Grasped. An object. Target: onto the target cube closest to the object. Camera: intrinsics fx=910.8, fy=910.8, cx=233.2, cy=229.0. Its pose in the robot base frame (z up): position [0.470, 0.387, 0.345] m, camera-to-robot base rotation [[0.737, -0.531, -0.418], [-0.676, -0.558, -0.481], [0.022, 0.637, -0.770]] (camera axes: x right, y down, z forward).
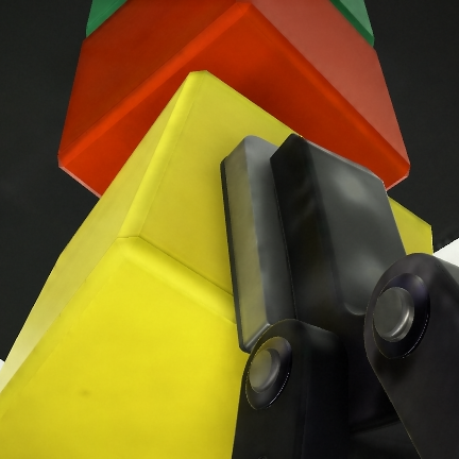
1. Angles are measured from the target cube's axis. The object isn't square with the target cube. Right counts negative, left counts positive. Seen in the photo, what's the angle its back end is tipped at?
9.2°

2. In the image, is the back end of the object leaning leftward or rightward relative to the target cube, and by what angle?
Leftward, 9.2°

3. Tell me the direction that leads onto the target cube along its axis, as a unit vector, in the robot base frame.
[0.00, 0.00, -1.00]

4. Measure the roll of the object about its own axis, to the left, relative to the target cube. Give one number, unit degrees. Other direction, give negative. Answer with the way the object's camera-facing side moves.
14.1

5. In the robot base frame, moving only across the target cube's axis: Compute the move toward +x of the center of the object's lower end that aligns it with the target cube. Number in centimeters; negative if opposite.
0.14

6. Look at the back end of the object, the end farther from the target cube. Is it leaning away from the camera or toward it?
Toward it

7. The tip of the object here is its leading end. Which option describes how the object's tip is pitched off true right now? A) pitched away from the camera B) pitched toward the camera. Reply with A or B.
A

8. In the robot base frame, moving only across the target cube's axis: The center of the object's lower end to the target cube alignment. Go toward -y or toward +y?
+y

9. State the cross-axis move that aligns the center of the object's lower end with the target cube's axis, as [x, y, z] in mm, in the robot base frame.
[1.4, 1.8, 0.0]

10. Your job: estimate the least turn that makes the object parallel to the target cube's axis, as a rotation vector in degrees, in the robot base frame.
[10, 4, 0]

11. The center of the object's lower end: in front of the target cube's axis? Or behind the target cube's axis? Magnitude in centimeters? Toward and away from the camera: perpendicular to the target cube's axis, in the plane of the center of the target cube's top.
0.23 cm behind

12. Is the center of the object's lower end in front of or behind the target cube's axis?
behind
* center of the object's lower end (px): (239, 241)
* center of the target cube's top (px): (236, 172)
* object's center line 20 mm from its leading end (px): (222, 312)
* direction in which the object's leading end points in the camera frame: [0.14, -0.56, 0.82]
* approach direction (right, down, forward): [-0.02, -0.64, 0.77]
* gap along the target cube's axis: 1.78 cm
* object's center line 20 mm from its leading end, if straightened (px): (243, 321)
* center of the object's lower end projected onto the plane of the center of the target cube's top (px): (237, 181)
